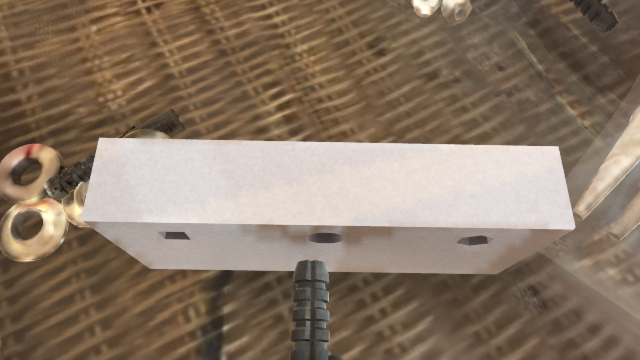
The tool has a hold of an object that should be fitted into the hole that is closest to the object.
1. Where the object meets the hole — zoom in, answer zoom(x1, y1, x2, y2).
zoom(190, 130, 420, 360)
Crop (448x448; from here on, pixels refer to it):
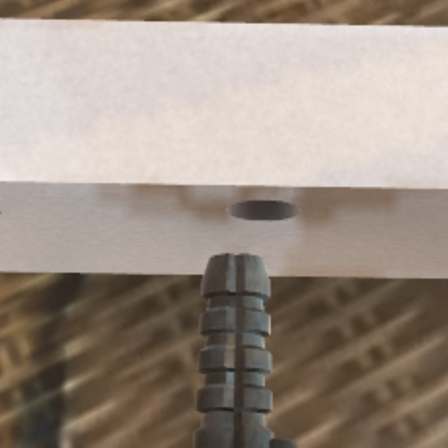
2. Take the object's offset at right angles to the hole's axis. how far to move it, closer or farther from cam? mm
farther, 2.9 mm
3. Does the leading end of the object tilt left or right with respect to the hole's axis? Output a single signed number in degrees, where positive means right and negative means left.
0
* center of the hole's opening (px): (263, 210)
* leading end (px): (236, 257)
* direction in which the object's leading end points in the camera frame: [0.01, -0.91, 0.41]
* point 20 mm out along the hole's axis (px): (262, 361)
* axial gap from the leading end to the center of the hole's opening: 7.2 mm
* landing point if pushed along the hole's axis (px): (237, 204)
